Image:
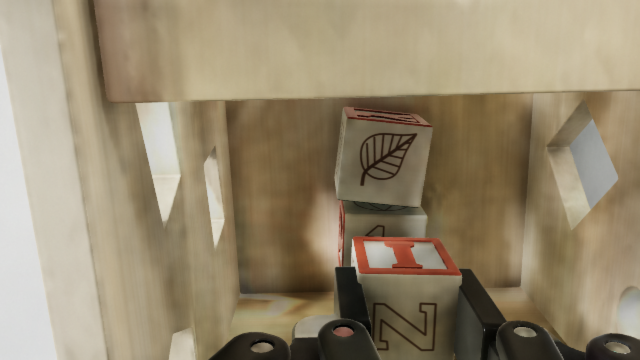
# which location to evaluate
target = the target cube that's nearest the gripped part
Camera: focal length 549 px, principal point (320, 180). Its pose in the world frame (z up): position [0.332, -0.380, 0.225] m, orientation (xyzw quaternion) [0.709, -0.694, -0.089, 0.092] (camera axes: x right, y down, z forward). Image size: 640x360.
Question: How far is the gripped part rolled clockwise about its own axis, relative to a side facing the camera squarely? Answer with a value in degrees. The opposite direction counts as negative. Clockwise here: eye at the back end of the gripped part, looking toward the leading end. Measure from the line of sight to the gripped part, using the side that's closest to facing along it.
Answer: +20

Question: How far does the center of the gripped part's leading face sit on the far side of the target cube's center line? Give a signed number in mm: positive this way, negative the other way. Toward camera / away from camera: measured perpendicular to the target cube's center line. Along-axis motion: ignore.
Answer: +3.5

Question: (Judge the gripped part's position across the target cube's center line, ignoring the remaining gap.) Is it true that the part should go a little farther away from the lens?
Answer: No

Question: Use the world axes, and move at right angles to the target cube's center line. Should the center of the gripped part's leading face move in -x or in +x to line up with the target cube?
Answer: +x

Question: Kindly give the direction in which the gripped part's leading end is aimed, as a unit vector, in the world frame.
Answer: [0.00, 0.01, -1.00]

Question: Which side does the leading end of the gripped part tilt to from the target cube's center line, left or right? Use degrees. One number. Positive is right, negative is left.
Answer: 0

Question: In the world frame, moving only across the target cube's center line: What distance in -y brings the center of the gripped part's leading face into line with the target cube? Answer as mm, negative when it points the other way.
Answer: -1.7

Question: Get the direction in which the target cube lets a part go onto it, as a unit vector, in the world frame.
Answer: [0.00, 0.00, -1.00]

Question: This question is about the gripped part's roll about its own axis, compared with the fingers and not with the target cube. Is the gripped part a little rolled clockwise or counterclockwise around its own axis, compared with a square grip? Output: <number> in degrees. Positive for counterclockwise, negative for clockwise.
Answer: -1
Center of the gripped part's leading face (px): (393, 278)
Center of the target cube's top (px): (384, 253)
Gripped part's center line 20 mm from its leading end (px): (402, 306)
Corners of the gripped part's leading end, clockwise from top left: (352, 235), (440, 237), (433, 320), (348, 319)
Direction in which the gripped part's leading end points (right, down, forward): [-0.01, -0.25, 0.97]
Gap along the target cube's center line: 14.6 mm
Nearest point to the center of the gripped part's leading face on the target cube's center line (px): (388, 270)
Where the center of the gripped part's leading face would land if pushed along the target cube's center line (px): (388, 261)
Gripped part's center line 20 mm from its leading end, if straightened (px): (402, 306)
